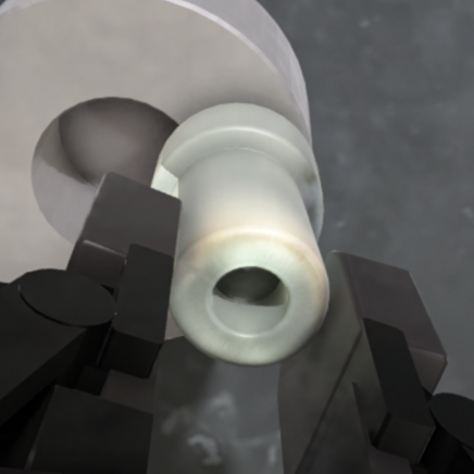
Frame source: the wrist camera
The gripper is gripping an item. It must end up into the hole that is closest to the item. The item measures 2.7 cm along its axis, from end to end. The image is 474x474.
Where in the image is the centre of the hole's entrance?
(116, 179)
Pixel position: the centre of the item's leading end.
(236, 183)
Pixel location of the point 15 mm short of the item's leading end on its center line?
(235, 232)
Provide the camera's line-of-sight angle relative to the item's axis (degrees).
20°
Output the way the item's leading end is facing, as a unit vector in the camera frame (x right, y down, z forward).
[-0.05, -0.24, 0.97]
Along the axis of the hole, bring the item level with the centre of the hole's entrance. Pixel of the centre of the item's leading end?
(237, 172)
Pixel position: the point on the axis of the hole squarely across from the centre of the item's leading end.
(112, 190)
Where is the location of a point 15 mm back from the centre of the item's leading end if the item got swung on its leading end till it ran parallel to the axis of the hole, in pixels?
(231, 246)
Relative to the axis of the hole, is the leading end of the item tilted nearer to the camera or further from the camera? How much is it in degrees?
further, 6°
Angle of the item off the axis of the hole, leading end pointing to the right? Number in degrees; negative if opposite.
0
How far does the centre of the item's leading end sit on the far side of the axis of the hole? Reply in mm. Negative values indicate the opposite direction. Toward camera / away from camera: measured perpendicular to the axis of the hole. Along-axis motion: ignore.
-4.3
